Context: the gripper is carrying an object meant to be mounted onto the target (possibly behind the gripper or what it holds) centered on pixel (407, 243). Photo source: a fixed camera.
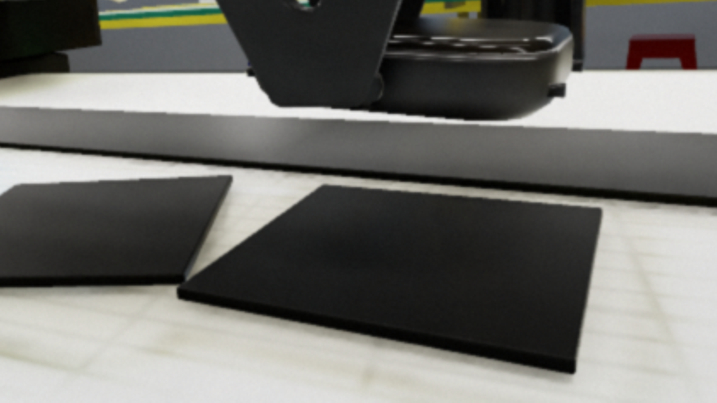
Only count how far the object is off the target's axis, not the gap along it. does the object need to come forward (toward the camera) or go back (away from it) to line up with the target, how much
forward, 14.1 mm

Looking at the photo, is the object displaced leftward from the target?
No

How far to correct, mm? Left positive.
1.3 mm

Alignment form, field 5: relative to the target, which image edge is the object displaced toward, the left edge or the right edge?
Right edge

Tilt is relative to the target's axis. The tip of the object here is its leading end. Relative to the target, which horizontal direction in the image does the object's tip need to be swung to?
Right
